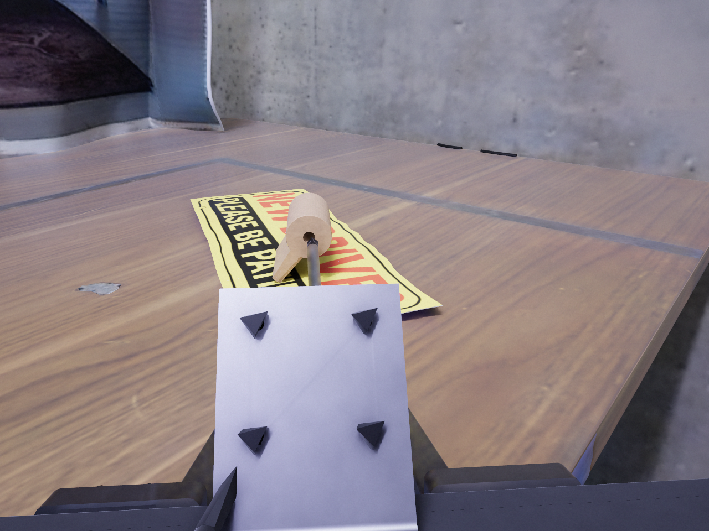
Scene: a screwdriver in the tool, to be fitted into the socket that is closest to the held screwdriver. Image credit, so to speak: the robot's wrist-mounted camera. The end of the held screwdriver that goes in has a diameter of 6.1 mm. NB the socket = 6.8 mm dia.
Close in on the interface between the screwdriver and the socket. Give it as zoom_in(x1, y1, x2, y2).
zoom_in(260, 210, 360, 310)
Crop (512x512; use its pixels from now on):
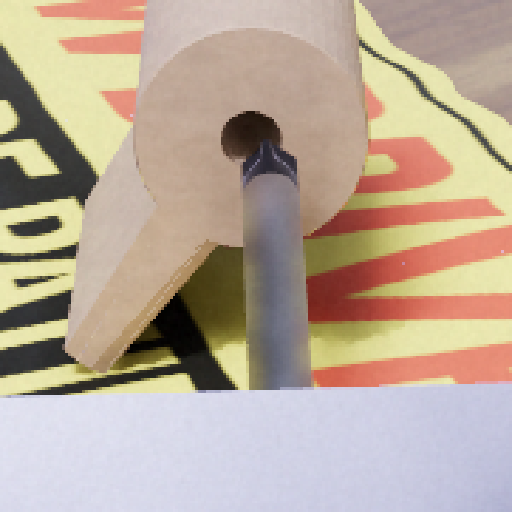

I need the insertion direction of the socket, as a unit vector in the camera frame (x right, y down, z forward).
[-0.08, -0.39, 0.92]

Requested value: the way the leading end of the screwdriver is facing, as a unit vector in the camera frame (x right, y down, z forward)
[-0.08, -0.43, 0.90]

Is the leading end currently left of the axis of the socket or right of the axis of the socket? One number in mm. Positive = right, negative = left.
1.8

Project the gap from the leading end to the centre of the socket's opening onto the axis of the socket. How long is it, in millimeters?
2.5 mm

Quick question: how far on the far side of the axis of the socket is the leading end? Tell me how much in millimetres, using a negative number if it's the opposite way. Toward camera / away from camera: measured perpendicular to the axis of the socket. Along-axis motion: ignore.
-0.1

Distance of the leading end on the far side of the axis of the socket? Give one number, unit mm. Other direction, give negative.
-0.1

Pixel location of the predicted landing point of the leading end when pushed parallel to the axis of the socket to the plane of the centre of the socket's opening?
x=268, y=138

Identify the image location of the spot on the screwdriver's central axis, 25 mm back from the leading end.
x=272, y=242

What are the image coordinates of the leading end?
x=268, y=146

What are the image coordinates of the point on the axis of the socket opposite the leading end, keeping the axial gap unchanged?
x=251, y=147

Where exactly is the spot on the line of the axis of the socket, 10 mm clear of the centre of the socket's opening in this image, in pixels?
x=251, y=172

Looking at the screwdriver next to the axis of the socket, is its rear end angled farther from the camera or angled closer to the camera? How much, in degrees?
3 deg farther

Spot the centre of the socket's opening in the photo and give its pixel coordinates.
x=251, y=140

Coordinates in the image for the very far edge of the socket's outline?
x=251, y=169

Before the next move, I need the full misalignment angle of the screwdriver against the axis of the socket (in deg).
3
